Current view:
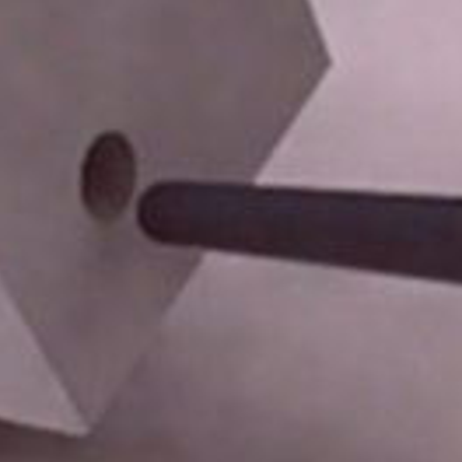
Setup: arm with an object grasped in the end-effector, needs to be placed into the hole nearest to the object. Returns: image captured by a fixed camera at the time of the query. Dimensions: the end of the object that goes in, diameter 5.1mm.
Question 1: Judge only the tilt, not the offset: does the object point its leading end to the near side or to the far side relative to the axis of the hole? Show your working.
Leading end at (144, 210)
10 mm back along its center line: (266, 222)
If it were straight, that would be at (268, 227)
The difference has a component of 2.5 px to the near side
At about 8.25 px/mm, that's 2.5 / 8.25 = 0.3 mm
Its tail end leans asin(0.3 / 10) = 2° that way, so its leading end points to the far side
Answer: Far side

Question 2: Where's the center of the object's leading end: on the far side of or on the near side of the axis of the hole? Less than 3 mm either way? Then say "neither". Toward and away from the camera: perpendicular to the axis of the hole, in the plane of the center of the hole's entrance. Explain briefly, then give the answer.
Leading end at (144, 210), hole at (108, 176)
Gap along the axis ≈ 2.2 mm
Pushed straight in, it lands at (118, 206)
Its miss has a component of 13.6 px to the far side
Scale that way ≈ 8.99 px/mm
Offset = 13.6 / 8.99 = 1.5 mm
Answer: neither

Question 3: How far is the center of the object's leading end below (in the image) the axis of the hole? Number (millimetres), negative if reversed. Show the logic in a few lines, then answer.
Leading end at (144, 210), hole at (108, 176)
Gap along the axis ≈ 2.2 mm
Pushed straight in, it lands at (118, 206)
Its miss has a component of 28.6 px toward the bottom of the picture
Scale that way ≈ 14.79 px/mm
Offset = 28.6 / 14.79 = 1.9 mm
Answer: 1.9

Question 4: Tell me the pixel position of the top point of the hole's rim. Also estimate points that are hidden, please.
(114, 130)

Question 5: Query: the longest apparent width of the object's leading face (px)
63

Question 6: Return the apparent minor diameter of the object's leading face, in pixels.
39

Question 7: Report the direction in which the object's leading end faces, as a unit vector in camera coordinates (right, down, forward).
[-0.84, -0.07, 0.54]

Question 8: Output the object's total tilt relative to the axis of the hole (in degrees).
2
